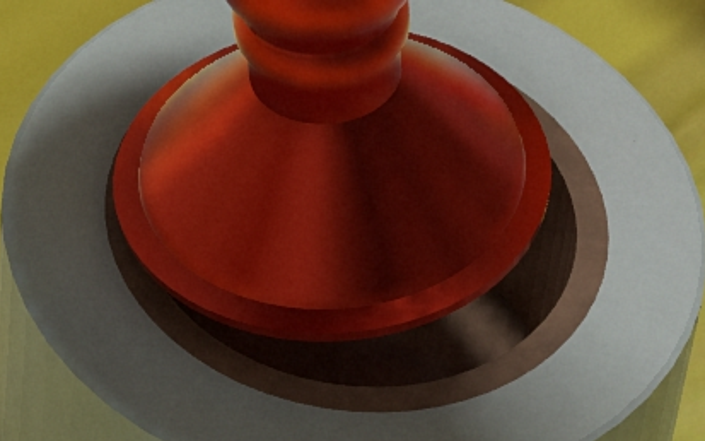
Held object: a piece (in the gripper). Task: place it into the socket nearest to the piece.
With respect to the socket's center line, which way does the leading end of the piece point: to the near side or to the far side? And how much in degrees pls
Near side, 2.4 degrees

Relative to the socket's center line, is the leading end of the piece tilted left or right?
Right

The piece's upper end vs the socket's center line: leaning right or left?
Left
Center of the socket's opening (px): (358, 217)
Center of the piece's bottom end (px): (333, 184)
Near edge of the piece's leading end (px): (311, 342)
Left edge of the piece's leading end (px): (116, 176)
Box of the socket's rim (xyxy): [139, 56, 576, 386]
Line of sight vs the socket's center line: 42.0 degrees
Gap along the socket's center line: 5.6 mm
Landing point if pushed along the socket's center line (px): (330, 209)
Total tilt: 8.4 degrees
